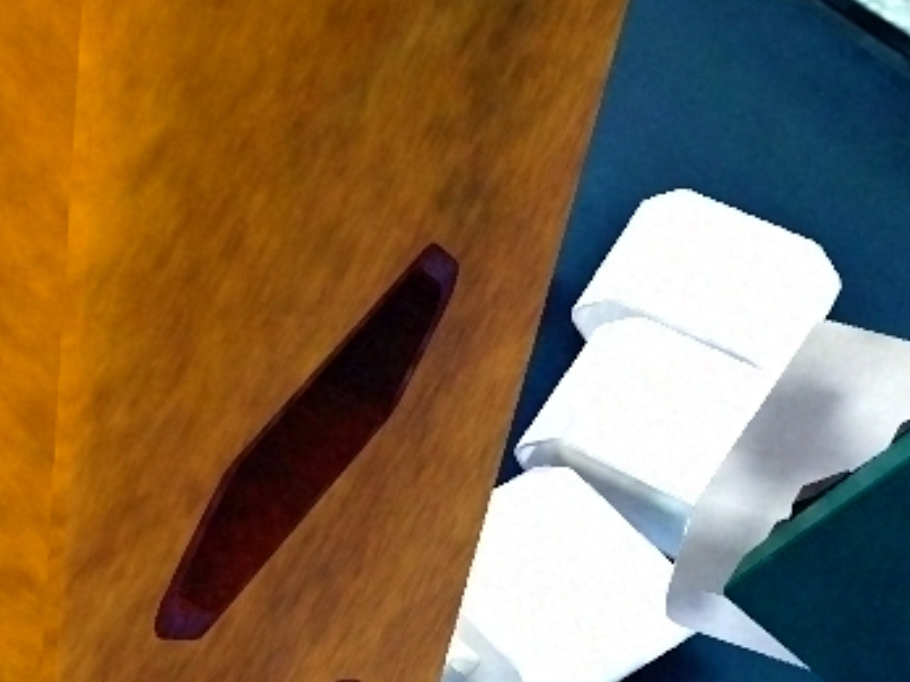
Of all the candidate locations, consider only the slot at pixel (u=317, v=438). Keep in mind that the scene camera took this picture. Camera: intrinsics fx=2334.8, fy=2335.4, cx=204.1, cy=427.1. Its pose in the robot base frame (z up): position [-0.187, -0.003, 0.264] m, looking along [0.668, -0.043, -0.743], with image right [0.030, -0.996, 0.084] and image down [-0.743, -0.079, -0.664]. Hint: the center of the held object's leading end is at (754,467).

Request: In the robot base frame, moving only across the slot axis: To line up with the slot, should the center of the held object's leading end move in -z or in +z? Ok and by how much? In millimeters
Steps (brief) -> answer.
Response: Move down in the image ≈ 13.9 mm, along [-0.63, 0.39, -0.67]
Move away from the camera ≈ -16.8 mm, along [0.57, -0.35, -0.74]
z: 13.9 × -0.67 + -16.8 × -0.74 = 3.1 mm
So: +z, 3.1 mm
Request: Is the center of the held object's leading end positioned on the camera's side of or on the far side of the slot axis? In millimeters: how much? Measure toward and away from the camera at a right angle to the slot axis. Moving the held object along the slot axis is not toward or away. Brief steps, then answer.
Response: Leading end at (754,467), slot at (317,438)
Gap along the axis ≈ 28.5 mm
Pushed straight in, it lands at (445,310)
Its miss has a component of 54.0 px away from the camera
Scale that way ≈ 3.22 px/mm
Offset = 54.0 / 3.22 = 16.8 mm
So: far side, 16.8 mm
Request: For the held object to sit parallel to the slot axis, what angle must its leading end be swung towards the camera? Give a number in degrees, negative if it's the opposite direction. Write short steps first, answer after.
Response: If it were straight, the held object would be seen about 84° from end-on
It's seen about 74° from end-on
Its back end leans 84 - 74 = 10° towards the camera, so its leading end points away from the camera
So: 10
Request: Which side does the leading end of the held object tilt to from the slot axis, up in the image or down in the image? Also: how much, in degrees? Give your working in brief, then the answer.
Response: Leading end at (754,467)
10 mm back along its center line: (875,503)
If it were straight, that would be at (869,526)
The difference has a component of 22.0 px up in the image
At about 12.83 px/mm, that's 22.0 / 12.83 = 1.7 mm
Its back end leans asin(1.7 / 10) = 10° that way, so its leading end points down in the image
So: down, 10°
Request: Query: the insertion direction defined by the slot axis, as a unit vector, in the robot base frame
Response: [0.52, 0.85, 0.00]
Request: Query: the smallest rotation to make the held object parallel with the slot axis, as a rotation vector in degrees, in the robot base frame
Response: [12, -7, 0]
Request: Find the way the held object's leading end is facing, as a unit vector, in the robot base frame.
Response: [0.50, 0.83, -0.25]
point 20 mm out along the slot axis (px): (544,560)
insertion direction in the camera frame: [-0.83, -0.46, 0.31]
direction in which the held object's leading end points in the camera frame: [-0.83, -0.27, 0.48]
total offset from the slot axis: 21.8 mm
